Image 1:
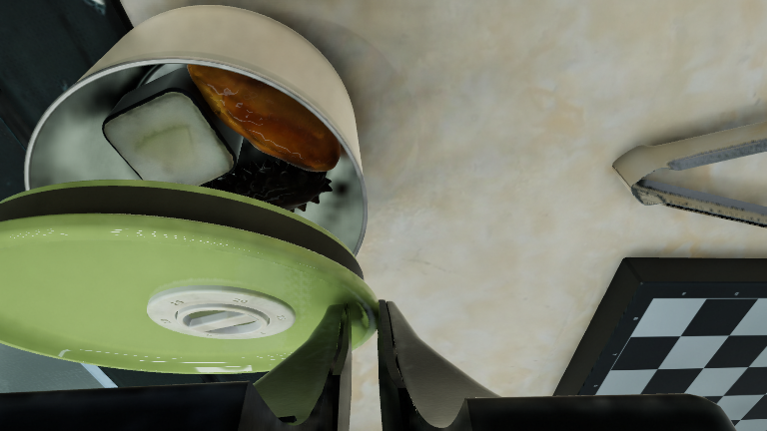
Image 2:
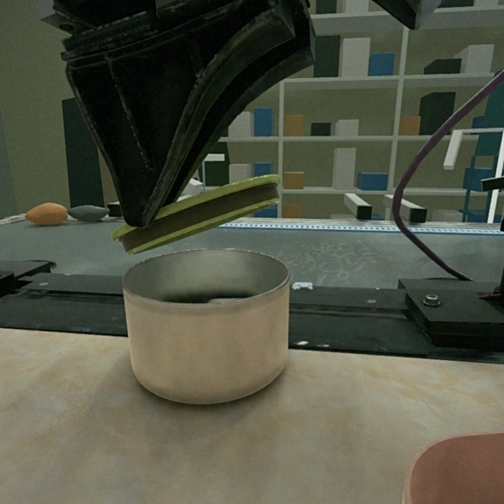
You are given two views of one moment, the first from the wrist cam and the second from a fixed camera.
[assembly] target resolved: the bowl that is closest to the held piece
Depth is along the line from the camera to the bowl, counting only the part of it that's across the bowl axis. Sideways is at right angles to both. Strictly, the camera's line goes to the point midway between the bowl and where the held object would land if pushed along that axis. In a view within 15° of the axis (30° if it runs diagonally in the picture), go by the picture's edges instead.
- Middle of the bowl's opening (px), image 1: (208, 216)
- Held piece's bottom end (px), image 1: (188, 277)
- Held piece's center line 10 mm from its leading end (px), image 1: (183, 308)
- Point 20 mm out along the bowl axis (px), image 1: (196, 253)
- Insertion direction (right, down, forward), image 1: [-0.09, -0.60, 0.79]
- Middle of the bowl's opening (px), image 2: (208, 271)
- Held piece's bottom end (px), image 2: (206, 228)
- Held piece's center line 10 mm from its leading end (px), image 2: (200, 214)
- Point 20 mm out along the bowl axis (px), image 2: (207, 244)
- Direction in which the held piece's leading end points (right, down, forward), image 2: [0.34, 0.94, 0.07]
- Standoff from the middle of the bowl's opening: 30.8 mm
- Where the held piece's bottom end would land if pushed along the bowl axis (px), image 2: (207, 271)
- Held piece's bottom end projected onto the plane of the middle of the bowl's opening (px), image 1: (208, 217)
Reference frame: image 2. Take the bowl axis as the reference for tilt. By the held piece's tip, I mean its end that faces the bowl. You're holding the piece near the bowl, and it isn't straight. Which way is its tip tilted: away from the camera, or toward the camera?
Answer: toward
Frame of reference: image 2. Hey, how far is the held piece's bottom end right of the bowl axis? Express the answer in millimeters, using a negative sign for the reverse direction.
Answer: -0.3
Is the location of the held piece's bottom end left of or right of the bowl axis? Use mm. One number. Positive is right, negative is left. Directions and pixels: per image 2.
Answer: -0.3
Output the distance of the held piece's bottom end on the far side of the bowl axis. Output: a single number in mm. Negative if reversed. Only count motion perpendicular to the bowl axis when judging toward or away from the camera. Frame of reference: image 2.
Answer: 0.5
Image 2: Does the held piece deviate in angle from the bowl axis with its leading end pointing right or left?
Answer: Right
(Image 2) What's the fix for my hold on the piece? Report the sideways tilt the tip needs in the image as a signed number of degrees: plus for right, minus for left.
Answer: -18.3°
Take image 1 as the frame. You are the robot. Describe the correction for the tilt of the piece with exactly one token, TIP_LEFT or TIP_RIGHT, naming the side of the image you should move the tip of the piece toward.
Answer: TIP_RIGHT
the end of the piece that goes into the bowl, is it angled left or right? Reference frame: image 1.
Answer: left
